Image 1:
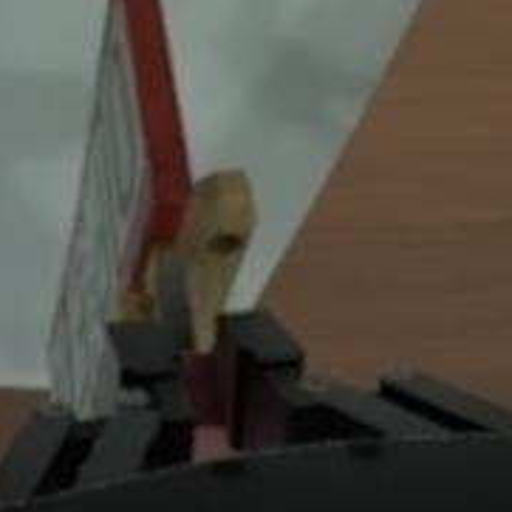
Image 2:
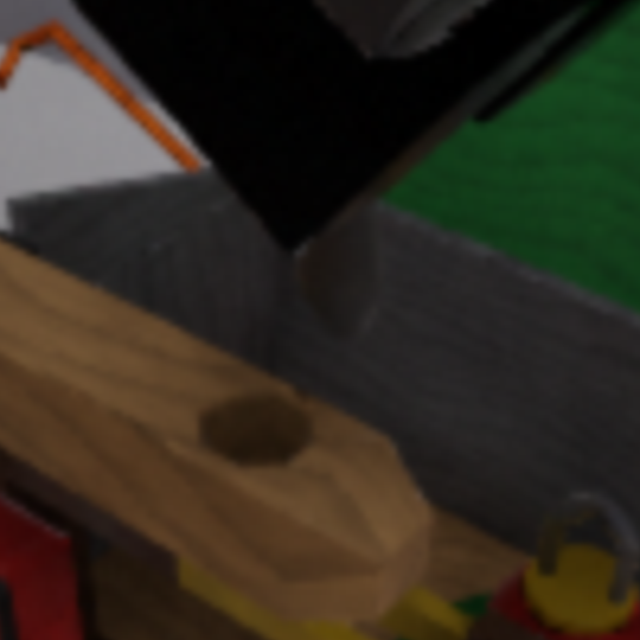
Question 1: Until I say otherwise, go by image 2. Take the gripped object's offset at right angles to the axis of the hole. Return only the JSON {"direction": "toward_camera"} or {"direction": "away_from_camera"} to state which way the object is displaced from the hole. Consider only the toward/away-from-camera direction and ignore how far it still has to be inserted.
{"direction": "away_from_camera"}
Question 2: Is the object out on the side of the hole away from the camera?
Yes
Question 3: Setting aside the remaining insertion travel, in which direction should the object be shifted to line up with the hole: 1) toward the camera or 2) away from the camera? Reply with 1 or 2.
1
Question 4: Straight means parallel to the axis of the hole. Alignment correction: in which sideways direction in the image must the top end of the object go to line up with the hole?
Right
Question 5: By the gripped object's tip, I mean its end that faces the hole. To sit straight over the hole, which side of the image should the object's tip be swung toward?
Left
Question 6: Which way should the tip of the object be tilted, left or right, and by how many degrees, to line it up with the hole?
Left, 8 degrees
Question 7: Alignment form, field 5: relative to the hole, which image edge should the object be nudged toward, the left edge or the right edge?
Left edge
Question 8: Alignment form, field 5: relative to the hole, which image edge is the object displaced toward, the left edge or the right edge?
Right edge
